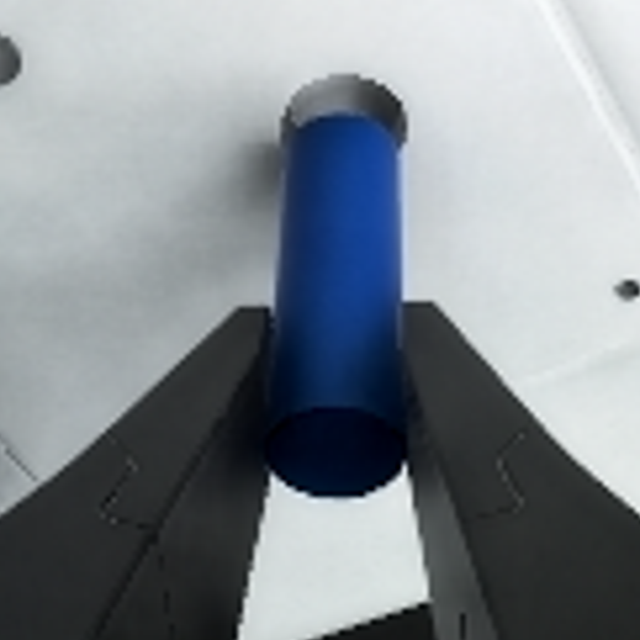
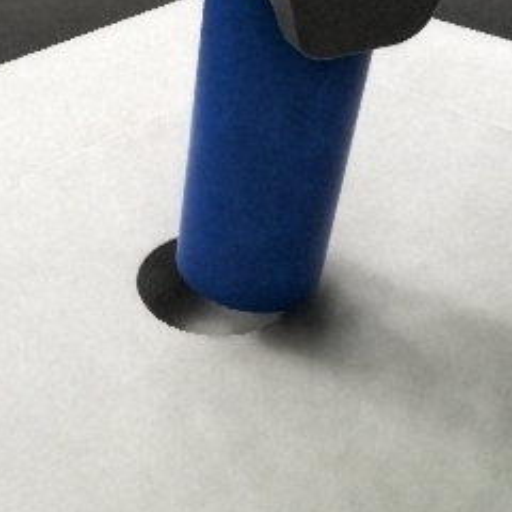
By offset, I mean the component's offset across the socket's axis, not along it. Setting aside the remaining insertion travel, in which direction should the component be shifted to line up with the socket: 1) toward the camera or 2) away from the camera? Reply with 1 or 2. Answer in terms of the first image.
1

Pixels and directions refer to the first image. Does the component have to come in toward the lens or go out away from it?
in

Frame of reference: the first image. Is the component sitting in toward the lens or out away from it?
out

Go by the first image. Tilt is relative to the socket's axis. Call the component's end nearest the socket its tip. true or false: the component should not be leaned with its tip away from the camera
false

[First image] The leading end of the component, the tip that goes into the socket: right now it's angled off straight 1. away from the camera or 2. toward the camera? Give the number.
2
